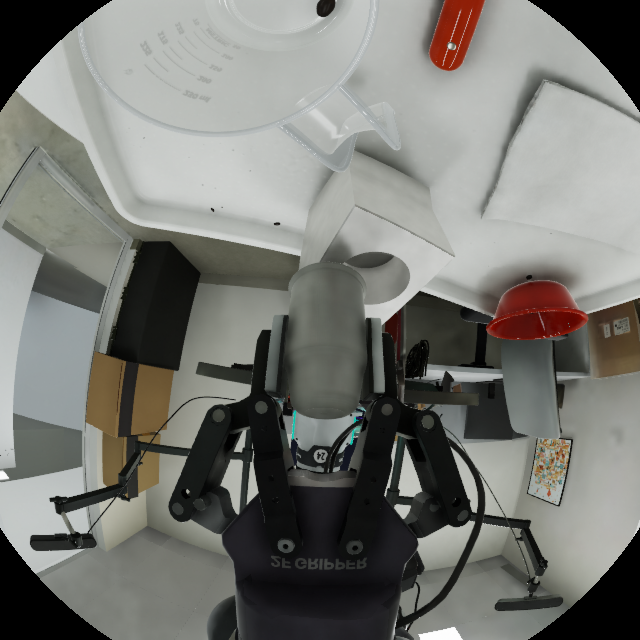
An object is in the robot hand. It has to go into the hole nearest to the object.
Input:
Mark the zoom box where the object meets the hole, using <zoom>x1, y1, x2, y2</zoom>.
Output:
<zoom>250, 210, 510, 470</zoom>
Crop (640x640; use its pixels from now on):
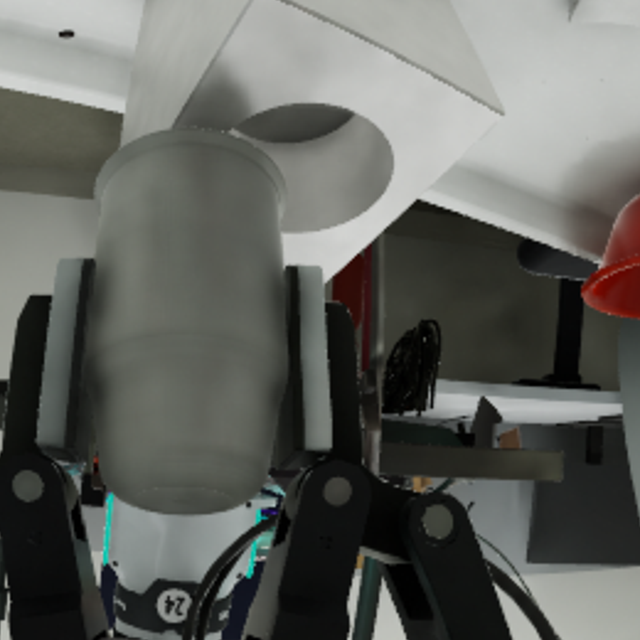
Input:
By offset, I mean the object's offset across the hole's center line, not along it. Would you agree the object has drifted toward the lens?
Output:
Yes
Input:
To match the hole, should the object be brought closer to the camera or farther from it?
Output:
Farther
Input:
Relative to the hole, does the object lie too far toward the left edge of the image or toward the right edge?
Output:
It lies too far toward the left edge.
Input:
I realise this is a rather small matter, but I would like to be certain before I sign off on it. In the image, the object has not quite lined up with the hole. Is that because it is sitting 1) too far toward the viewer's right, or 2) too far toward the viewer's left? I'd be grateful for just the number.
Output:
2
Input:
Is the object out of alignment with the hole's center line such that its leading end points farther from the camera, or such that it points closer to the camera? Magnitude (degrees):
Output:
1.6° farther
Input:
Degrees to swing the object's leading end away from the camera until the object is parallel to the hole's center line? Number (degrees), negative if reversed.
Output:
-1.6
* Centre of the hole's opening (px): (302, 174)
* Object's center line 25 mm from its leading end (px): (188, 281)
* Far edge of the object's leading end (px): (199, 253)
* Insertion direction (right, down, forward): [0.04, -0.82, 0.58]
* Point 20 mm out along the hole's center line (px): (309, 235)
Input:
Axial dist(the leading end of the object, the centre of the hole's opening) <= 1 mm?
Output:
No
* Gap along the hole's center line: 0.0134 m
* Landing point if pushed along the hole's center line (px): (191, 154)
